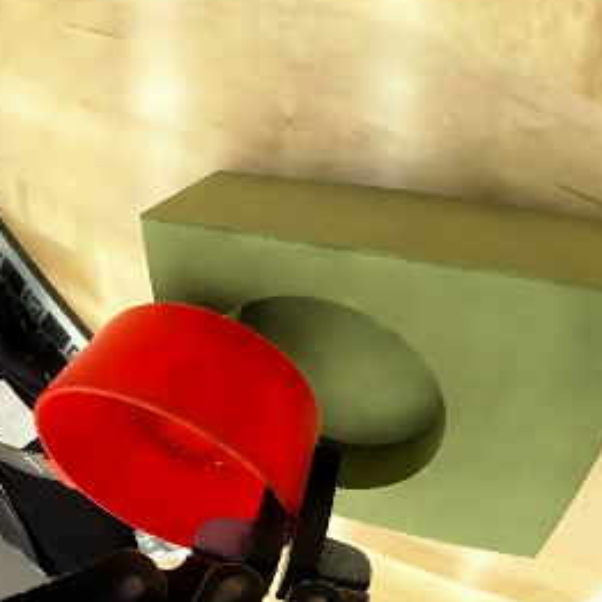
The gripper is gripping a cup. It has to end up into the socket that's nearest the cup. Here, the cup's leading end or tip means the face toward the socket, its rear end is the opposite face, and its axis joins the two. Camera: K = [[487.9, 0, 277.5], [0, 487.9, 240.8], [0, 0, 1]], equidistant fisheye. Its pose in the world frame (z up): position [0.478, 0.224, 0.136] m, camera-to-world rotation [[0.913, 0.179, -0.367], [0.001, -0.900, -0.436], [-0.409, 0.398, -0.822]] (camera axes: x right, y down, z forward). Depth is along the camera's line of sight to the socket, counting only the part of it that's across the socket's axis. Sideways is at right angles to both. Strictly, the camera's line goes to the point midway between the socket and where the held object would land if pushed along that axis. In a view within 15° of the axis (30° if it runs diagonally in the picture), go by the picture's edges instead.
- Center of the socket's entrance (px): [317, 407]
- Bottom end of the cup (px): [205, 394]
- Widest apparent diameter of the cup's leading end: 234 px
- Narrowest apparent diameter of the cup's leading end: 139 px
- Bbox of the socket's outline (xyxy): [205, 295, 445, 488]
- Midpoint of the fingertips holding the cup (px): [305, 464]
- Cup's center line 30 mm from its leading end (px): [162, 474]
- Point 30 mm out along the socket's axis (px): [273, 485]
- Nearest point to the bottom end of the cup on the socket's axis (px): [306, 426]
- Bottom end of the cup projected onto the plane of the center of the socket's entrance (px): [218, 378]
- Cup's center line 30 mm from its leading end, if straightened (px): [146, 463]

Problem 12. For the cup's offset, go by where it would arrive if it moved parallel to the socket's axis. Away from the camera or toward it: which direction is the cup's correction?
Toward the camera.

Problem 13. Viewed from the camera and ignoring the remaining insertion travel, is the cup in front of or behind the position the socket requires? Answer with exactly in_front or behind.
behind

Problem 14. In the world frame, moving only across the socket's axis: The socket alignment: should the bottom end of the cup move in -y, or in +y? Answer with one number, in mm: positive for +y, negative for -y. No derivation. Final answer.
1

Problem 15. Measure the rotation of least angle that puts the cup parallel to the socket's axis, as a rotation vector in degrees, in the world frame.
[-5, -8, 0]

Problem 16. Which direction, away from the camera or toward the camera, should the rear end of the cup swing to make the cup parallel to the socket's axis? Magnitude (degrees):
Toward, 1°

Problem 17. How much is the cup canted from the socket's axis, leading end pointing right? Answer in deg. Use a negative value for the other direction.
-9

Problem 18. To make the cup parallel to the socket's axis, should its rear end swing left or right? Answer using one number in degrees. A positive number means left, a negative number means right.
9

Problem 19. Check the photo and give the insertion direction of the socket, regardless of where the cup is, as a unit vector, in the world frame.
[0.00, 0.00, -1.00]

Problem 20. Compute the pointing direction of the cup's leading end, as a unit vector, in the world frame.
[-0.14, 0.08, -0.99]
